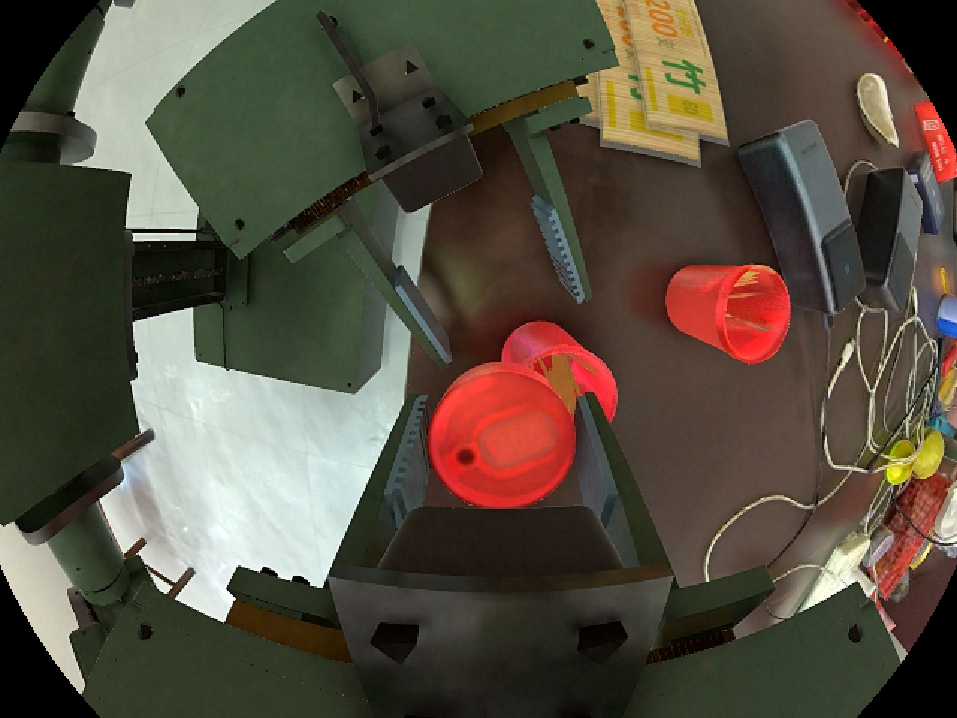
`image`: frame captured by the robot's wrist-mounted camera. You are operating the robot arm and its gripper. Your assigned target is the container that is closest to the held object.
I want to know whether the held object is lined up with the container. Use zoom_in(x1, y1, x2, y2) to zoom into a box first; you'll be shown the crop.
zoom_in(330, 180, 690, 540)
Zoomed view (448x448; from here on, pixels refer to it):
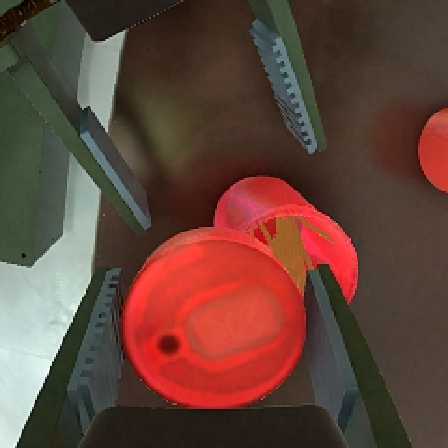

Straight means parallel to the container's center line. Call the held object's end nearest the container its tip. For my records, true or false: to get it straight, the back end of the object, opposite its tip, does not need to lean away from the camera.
False

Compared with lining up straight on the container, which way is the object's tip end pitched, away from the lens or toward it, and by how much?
Away from the lens, 9°

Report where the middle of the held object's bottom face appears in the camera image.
(213, 307)

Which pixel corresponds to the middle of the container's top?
(290, 280)

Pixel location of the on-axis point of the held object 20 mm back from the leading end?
(213, 329)

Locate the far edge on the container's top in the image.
(304, 339)

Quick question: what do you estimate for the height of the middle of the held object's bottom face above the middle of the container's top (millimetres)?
8.5 mm

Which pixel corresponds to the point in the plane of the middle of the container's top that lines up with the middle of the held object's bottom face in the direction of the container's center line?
(212, 296)

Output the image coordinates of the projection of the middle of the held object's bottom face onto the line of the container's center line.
(295, 290)

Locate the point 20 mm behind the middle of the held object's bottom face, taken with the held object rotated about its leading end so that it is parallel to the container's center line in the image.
(215, 338)
